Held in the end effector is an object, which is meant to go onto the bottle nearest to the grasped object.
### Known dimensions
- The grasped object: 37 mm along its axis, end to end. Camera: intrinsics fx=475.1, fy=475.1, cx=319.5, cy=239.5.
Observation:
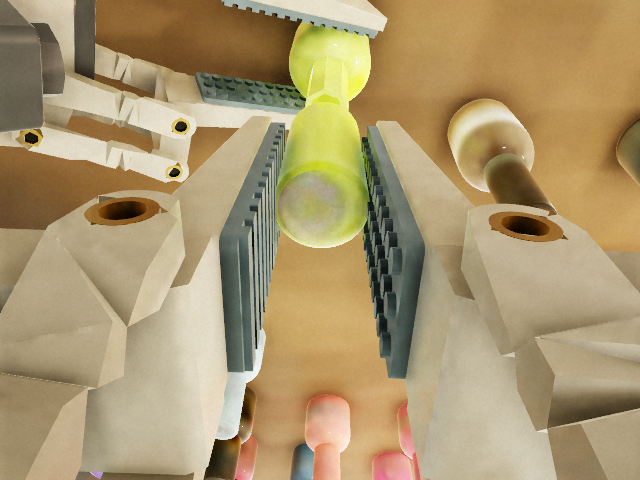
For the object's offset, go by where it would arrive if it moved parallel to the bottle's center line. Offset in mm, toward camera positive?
4.1 mm
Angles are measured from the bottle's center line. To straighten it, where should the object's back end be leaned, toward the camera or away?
It should be leaned away from the camera.
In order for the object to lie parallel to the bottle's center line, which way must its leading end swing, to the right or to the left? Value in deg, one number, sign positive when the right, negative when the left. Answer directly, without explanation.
0.5
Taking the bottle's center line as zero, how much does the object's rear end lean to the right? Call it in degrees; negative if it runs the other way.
0.5
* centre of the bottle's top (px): [326, 110]
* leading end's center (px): [324, 135]
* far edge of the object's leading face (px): [322, 167]
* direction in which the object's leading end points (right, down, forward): [0.02, -0.54, 0.84]
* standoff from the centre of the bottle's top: 25.9 mm
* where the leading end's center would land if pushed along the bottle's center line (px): [326, 97]
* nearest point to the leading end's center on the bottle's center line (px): [323, 151]
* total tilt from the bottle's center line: 4.2°
